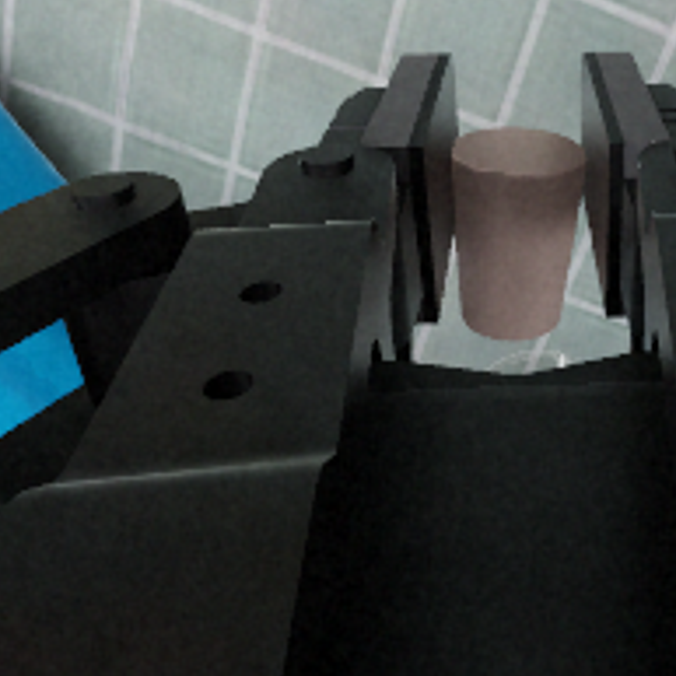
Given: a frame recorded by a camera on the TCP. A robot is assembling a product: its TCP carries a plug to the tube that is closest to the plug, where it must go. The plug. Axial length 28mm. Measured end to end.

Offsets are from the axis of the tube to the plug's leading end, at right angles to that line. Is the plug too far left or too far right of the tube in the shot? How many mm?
Left, 3.9 mm
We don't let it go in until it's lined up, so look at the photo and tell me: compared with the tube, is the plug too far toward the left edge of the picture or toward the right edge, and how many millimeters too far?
Toward the left edge, 3.9 mm
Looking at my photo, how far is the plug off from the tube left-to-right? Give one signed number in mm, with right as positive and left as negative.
-3.9 mm
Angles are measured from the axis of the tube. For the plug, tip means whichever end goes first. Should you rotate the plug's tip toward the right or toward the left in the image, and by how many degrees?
Toward the right, 5°
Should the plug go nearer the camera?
No
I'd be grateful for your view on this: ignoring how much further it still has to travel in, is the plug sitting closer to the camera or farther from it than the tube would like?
closer
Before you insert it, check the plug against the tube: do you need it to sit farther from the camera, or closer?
Farther
